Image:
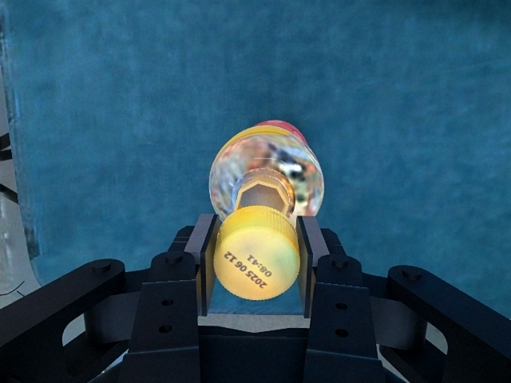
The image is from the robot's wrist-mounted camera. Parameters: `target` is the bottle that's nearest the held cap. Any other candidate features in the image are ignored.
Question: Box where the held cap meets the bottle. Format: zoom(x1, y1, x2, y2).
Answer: zoom(160, 130, 330, 300)
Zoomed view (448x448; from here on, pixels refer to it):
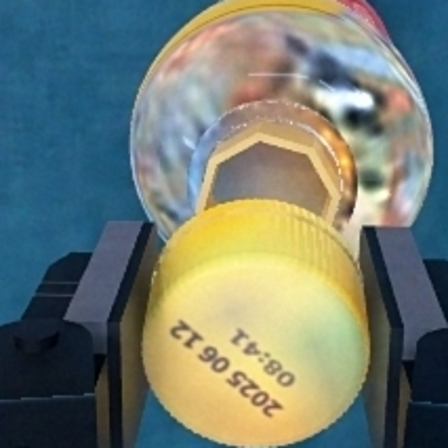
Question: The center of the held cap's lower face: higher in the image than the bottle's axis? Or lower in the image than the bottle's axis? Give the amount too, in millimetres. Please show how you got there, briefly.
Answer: Leading end at (257, 294), bottle at (267, 204)
Gap along the axis ≈ 34.3 mm
Pushed straight on, it lands at (270, 231)
Its miss has a component of 27.4 px down in the image
Scale that way ≈ 5.54 px/mm
Offset = 27.4 / 5.54 = 4.9 mm
So: Lower, 4.9 mm
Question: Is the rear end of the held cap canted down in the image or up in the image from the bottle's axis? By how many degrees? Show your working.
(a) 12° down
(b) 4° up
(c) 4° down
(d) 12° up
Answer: Leading end at (257, 294)
10 mm back along its center line: (256, 332)
If it were straight, that would be at (252, 318)
The difference has a component of 14.3 px down in the image
At about 7.01 px/mm, that's 14.3 / 7.01 = 2.0 mm
Its rear end leans asin(2.0 / 10) = 12° that way, so its leading end points up in the image
So: a
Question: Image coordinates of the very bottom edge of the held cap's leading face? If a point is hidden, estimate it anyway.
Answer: (257, 383)
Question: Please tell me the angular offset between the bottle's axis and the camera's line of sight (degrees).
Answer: 14°
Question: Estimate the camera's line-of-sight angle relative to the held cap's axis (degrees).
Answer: 30°
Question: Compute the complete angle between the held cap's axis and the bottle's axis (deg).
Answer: 12°
